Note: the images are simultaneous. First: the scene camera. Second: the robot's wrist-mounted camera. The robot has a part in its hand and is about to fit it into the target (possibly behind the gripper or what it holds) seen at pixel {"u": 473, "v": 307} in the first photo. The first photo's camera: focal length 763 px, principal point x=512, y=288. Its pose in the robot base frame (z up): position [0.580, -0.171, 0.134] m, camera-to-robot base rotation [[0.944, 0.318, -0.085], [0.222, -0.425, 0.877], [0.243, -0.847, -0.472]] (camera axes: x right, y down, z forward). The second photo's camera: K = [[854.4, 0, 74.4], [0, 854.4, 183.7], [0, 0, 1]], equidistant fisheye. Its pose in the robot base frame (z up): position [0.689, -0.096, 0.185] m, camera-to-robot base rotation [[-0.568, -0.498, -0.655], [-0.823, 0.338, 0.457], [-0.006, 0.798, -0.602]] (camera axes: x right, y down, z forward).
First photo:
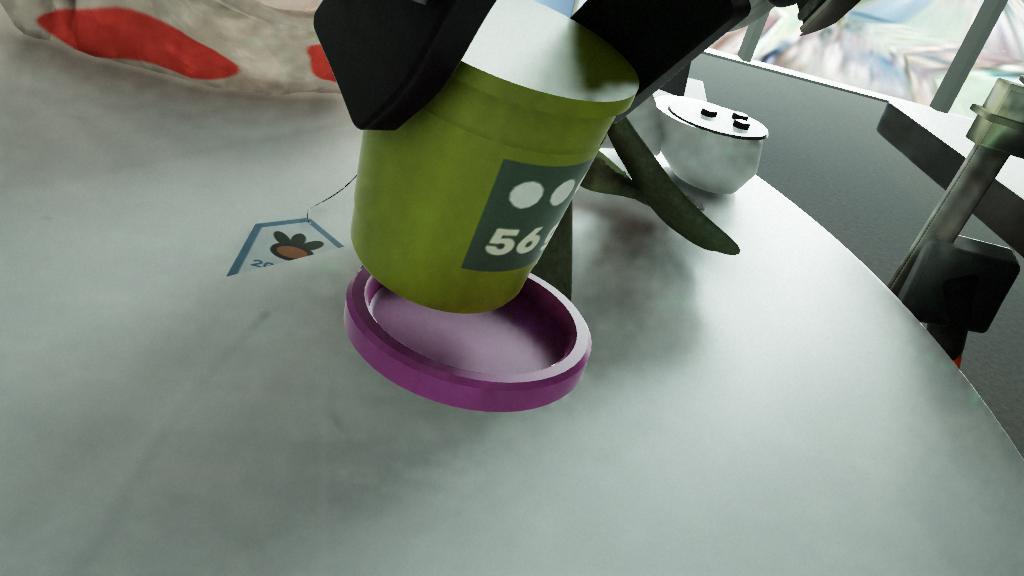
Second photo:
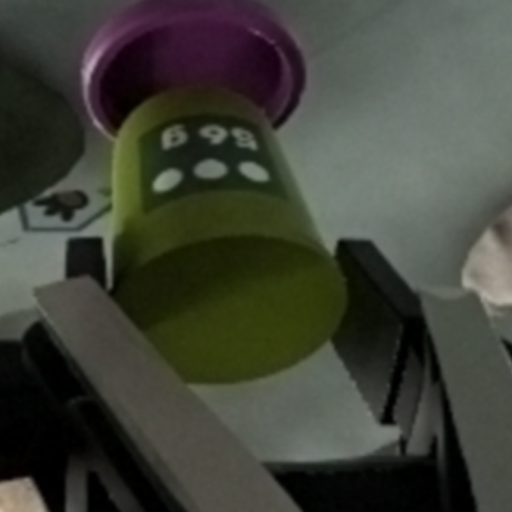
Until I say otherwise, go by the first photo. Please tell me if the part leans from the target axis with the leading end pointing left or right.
Left
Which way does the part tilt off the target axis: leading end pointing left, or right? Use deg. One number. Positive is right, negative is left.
-6
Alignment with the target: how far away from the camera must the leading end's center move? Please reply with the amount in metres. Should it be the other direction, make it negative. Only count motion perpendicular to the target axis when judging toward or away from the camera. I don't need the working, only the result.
-0.009
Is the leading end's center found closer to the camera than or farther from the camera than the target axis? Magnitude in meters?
Farther, 0.009 m
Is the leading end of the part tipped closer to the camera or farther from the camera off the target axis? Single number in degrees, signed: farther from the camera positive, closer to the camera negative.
7
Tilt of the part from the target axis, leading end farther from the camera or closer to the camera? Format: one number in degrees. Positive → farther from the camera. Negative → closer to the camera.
7
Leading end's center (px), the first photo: x=437, y=255
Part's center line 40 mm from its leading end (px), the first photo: x=502, y=80
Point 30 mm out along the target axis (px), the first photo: x=509, y=170
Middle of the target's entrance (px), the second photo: x=196, y=92
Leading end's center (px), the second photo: x=194, y=146
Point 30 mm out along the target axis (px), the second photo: x=208, y=202
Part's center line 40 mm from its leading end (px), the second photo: x=213, y=281
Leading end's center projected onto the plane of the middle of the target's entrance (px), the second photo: x=192, y=130
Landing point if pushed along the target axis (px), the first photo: x=433, y=276
